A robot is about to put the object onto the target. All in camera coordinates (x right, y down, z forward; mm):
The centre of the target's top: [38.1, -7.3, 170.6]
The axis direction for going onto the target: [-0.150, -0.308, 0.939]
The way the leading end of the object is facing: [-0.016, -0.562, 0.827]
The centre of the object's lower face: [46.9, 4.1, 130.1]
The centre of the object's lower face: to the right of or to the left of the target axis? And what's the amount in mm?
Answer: 2.4 mm right

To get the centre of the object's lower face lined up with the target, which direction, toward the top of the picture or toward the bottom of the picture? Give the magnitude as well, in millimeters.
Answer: 1.9 mm down

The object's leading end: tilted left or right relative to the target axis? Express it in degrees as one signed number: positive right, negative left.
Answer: 7

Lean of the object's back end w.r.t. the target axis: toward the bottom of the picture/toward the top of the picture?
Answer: Down
